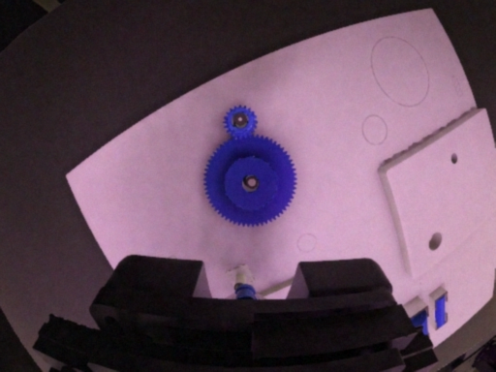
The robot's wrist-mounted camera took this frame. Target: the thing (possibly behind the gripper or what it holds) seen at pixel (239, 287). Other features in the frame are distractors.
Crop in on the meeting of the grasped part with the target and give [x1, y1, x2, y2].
[200, 230, 300, 330]
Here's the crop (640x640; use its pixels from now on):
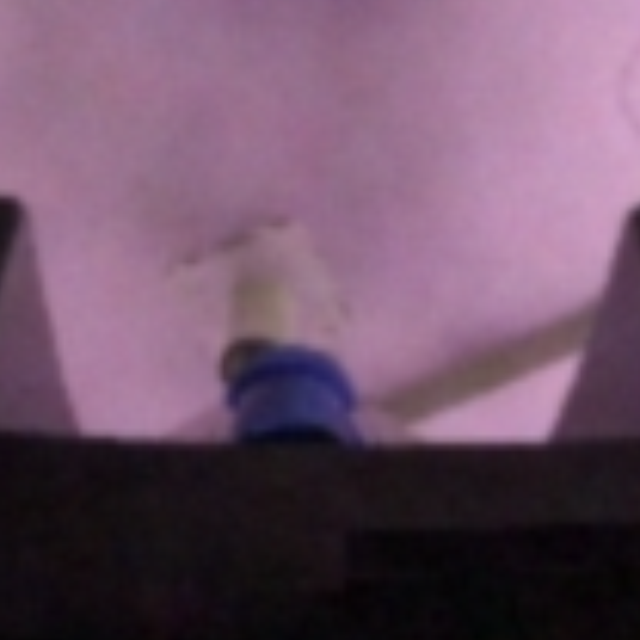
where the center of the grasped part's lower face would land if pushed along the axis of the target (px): [290, 383]
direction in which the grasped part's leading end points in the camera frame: [-0.01, -0.13, 0.99]

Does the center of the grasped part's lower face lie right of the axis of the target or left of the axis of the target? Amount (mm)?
4.0 mm right

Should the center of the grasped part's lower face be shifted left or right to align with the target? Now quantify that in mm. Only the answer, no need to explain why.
4.0 mm left

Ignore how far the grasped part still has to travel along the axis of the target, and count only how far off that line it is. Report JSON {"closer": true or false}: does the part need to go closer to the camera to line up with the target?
{"closer": true}

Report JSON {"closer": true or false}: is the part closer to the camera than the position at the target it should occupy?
{"closer": false}
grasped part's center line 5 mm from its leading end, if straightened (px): [289, 422]
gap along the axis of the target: 3.0 mm
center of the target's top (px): [255, 370]
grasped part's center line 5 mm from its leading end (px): [289, 422]

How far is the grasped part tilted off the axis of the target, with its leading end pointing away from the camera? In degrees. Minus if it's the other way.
0.5
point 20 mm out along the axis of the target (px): [248, 473]
